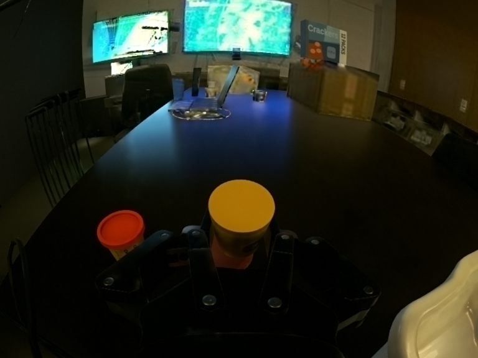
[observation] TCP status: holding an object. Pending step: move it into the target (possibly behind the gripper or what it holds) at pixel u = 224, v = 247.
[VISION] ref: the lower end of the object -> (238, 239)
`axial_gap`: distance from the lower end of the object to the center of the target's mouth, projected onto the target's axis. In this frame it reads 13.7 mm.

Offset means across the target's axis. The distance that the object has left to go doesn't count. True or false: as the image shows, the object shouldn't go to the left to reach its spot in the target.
False

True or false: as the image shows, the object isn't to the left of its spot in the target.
True

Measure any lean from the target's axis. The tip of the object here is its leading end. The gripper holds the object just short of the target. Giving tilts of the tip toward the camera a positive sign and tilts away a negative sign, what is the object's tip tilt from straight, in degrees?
-14°

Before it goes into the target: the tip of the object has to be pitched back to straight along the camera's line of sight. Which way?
Toward the lens

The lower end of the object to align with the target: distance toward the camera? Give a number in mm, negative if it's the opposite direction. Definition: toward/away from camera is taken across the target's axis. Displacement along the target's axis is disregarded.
-1.5
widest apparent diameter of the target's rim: 49 px
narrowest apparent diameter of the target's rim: 37 px
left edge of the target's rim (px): (200, 245)
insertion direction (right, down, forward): [-0.05, 0.86, 0.51]
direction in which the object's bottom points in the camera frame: [-0.05, 0.70, 0.71]
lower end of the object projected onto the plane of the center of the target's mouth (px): (237, 249)
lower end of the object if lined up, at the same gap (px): (224, 237)
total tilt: 14°
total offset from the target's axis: 12.1 mm
